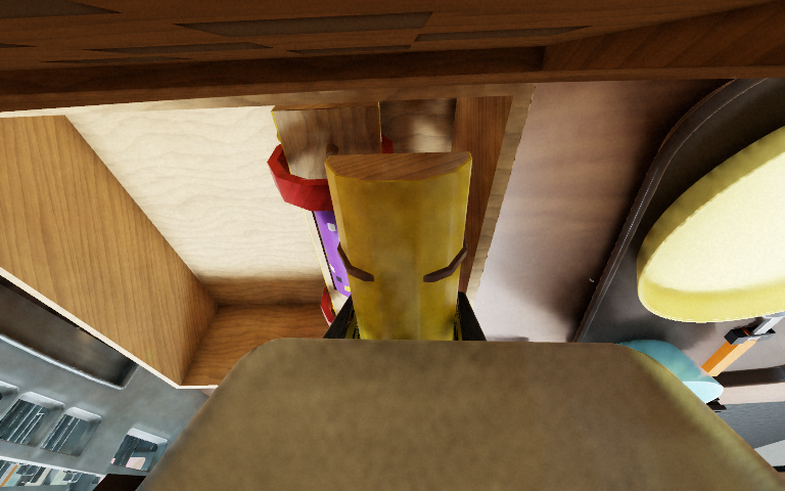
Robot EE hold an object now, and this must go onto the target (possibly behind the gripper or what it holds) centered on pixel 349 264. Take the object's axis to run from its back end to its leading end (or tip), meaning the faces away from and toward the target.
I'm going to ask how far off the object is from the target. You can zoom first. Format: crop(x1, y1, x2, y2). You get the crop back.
crop(220, 100, 600, 480)
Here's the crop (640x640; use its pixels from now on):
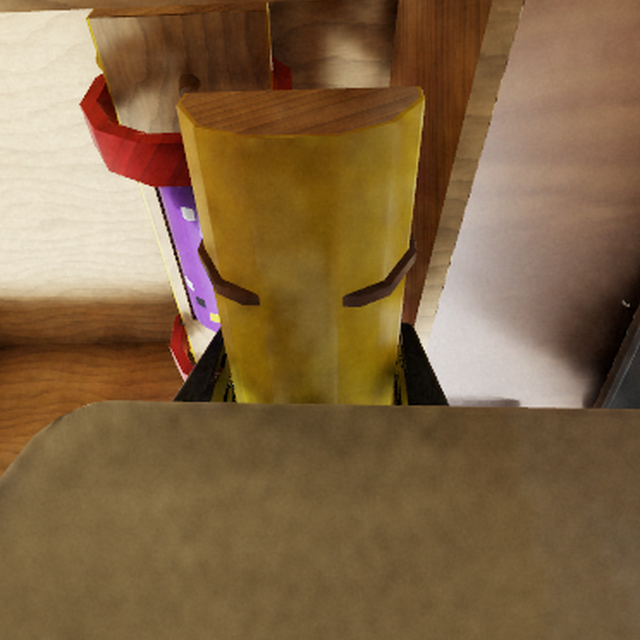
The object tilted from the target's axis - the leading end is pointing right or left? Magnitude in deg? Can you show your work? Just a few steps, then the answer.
Leading end at (312, 366)
10 mm back along its center line: (310, 397)
If it were straight, that would be at (314, 400)
The difference has a component of 3.9 px left
At about 3.93 px/mm, that's 3.9 / 3.93 = 1.0 mm
Its back end leans asin(1.0 / 10) = 6° that way, so its leading end points right
Answer: 6 degrees right
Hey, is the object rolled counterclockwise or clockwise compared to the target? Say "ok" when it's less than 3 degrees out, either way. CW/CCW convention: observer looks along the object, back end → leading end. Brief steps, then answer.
Across its leading end, its midline runs from (229, 364) to (397, 368)
Matched to the target, that would run from (229, 362) to (397, 369)
So it's rolled about 1° counterclockwise
Answer: ok
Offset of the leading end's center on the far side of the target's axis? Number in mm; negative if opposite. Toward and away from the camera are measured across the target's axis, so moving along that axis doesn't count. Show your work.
Leading end at (312, 366), target at (218, 277)
Gap along the axis ≈ 32.3 mm
Pushed straight on, it lands at (307, 276)
Its miss has a component of 4.6 px towards the camera
Scale that way ≈ 2.11 px/mm
Offset = 4.6 / 2.11 = 2.2 mm
Answer: -2.2
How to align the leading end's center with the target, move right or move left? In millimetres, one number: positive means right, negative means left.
-28.4
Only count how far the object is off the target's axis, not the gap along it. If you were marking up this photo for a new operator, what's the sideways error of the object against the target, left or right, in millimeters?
Right, 28.4 mm
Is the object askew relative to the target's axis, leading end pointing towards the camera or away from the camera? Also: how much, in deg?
7 degrees away
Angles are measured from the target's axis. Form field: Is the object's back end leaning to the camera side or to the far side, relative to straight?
The back end leans 7° to the camera side.
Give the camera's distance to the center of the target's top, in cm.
15.5 cm
